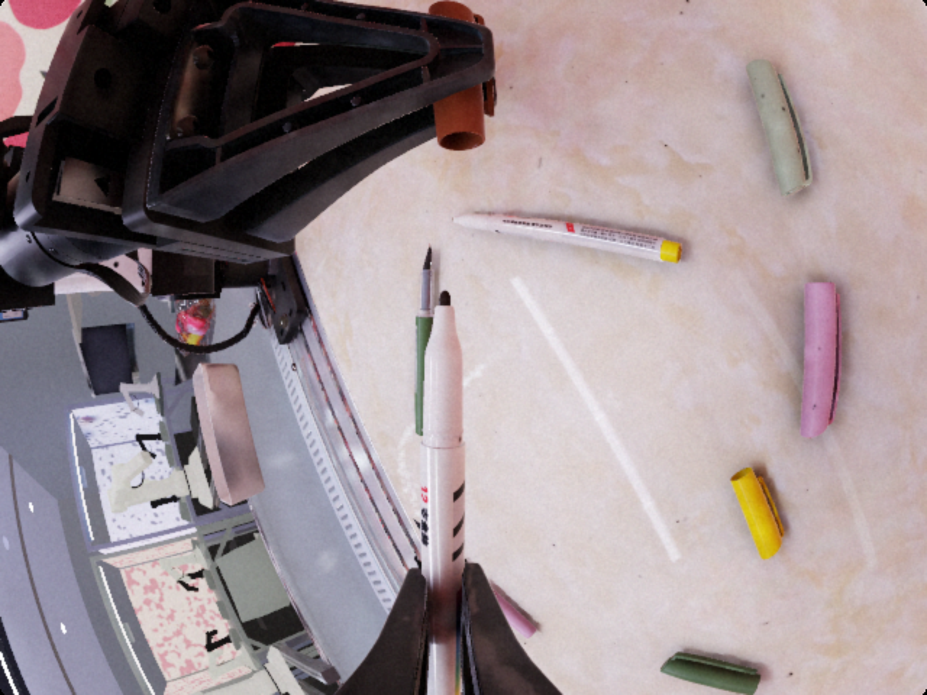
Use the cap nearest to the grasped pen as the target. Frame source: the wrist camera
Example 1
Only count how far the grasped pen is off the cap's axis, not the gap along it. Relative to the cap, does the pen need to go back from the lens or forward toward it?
Forward toward the lens, 1.7 mm.
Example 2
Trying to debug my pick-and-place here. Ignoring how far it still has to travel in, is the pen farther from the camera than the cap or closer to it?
Farther
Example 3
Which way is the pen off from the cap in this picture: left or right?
left
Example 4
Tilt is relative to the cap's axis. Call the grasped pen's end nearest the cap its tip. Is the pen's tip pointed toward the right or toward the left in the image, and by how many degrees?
Toward the right, 4.9°
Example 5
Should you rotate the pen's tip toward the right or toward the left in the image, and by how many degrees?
Toward the left, 4.9°
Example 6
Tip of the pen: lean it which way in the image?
Left
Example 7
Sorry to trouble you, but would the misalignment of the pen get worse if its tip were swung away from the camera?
Yes
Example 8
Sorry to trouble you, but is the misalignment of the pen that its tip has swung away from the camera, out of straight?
Yes
